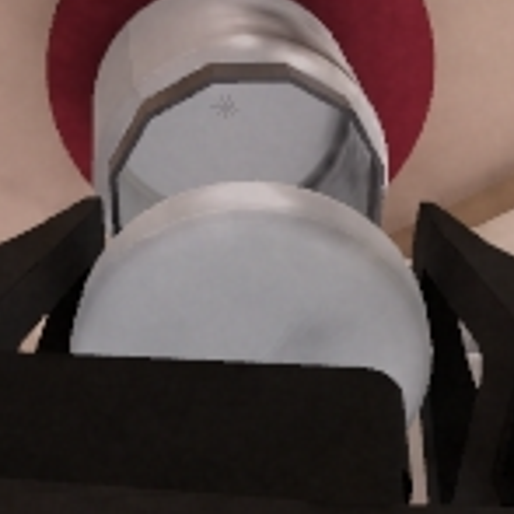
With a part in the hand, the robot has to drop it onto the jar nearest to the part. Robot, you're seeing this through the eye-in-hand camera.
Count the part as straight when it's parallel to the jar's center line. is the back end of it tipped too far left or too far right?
left
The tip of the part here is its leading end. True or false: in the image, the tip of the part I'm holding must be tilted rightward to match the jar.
False
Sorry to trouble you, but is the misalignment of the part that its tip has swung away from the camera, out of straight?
Yes
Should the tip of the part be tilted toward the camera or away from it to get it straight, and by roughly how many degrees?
Toward the camera, 3°
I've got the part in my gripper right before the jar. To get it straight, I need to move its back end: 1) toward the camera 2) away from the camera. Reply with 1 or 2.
2
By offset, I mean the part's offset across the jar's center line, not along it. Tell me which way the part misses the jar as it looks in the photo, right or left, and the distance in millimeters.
Left, 4.7 millimeters
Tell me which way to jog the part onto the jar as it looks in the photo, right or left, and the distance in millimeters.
Right, 4.7 millimeters
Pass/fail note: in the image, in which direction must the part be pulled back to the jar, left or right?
Right
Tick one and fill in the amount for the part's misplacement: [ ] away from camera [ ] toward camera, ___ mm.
Away from camera, 9.7 mm
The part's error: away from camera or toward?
Away from the camera.
